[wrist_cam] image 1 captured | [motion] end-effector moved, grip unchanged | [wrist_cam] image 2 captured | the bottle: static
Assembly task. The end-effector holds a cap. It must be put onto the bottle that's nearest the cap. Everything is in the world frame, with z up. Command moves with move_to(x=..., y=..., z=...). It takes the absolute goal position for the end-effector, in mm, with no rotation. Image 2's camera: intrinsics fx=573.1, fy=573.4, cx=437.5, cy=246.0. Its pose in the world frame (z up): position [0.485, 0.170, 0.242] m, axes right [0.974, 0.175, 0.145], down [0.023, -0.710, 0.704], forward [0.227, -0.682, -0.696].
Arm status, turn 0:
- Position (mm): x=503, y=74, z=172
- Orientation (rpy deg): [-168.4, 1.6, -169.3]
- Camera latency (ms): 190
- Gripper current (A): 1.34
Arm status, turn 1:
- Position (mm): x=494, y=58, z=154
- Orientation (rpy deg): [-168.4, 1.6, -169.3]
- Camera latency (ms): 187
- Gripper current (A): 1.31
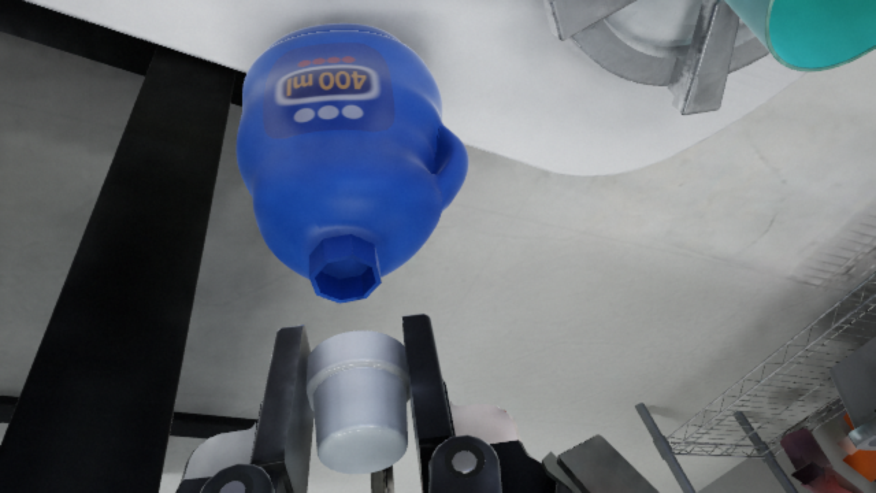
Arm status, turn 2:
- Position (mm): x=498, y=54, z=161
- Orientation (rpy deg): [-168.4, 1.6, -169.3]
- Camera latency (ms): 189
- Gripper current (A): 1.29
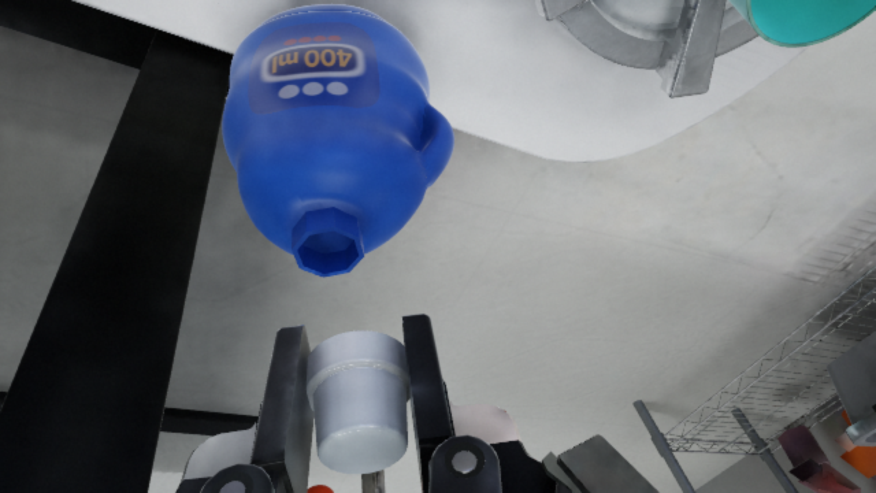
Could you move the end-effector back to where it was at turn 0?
move_to(x=503, y=74, z=172)

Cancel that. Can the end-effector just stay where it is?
move_to(x=498, y=54, z=161)
